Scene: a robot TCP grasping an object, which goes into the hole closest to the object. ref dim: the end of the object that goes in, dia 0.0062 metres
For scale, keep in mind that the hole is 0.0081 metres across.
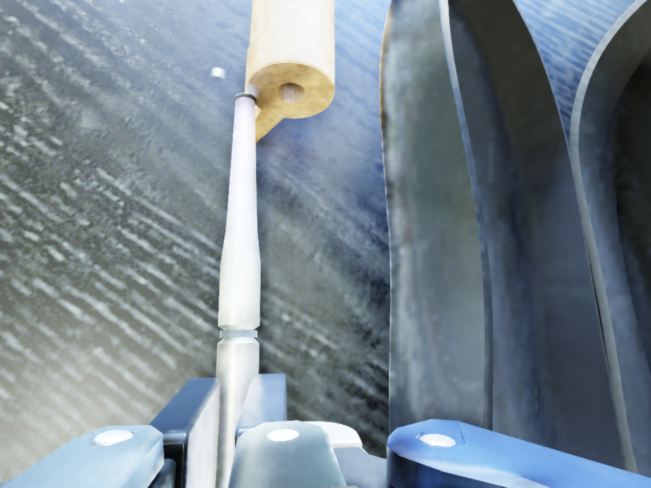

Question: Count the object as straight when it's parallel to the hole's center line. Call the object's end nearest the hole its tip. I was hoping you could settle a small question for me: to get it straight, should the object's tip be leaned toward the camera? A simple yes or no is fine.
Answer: No
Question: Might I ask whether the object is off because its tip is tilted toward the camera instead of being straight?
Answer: Yes
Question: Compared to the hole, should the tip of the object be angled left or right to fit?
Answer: Right.
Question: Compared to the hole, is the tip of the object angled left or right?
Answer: Left.
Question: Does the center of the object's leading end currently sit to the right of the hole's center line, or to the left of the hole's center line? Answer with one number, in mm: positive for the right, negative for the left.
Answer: -11.8
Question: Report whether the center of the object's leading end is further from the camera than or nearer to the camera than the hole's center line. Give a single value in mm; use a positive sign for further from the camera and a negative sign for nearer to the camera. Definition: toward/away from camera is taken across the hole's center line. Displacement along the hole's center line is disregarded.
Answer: 2.6
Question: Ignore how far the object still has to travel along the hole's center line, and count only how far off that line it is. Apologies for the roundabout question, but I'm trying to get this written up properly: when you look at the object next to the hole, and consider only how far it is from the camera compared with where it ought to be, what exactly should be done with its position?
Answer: Move it closer to the camera
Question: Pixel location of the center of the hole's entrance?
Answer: [291, 93]
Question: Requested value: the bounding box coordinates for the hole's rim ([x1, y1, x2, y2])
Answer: [275, 83, 306, 102]
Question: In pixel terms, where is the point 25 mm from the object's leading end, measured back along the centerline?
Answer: [242, 188]
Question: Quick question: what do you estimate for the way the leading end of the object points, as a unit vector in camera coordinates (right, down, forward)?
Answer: [-0.02, -0.97, 0.24]
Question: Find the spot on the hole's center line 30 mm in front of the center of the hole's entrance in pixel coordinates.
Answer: [288, 197]
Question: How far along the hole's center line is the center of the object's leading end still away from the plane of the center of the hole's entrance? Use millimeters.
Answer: 1.2 mm
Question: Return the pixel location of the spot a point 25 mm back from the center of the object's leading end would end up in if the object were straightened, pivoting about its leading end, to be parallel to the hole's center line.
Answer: [239, 185]
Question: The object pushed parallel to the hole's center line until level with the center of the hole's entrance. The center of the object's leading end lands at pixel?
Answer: [245, 95]
